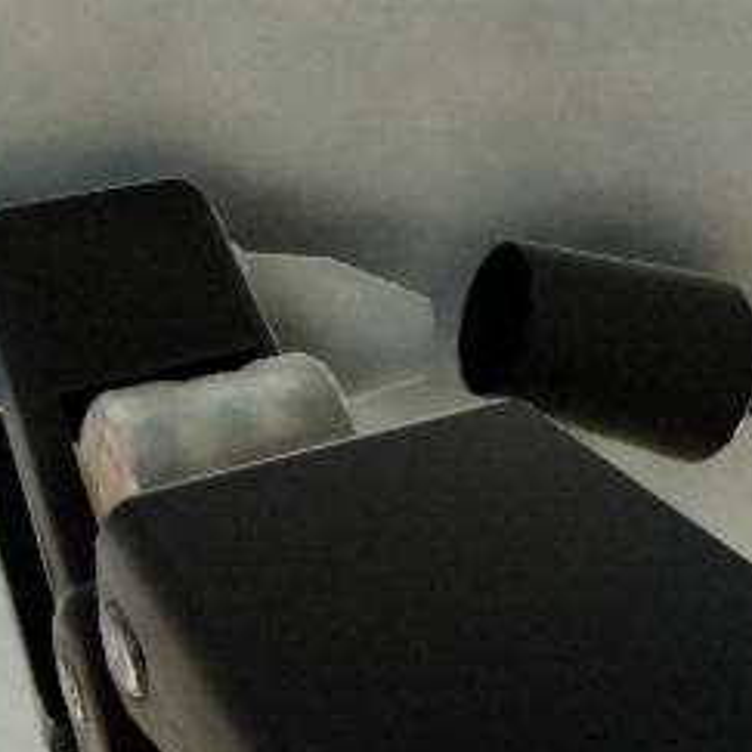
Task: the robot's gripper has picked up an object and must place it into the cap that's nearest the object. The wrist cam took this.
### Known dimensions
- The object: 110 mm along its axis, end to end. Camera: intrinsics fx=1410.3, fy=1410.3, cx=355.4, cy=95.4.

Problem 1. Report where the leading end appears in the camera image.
(423, 338)

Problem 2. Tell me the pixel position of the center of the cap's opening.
(494, 318)

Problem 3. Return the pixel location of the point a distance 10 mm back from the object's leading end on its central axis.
(323, 333)

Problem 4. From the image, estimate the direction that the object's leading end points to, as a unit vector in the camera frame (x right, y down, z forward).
[0.97, 0.09, 0.22]

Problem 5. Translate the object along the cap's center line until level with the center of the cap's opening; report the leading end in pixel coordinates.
(462, 347)

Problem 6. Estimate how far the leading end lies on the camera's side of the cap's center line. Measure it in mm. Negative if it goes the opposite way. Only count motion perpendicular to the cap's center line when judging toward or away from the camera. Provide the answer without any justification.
-5.7

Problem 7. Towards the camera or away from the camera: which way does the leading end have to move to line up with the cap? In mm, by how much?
5.7 mm towards

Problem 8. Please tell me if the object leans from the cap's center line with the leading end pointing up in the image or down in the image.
up

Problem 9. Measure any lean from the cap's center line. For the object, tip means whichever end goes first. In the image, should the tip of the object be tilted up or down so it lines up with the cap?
down

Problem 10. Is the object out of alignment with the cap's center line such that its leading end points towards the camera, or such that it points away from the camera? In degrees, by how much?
6° towards

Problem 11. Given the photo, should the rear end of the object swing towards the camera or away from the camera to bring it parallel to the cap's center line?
towards
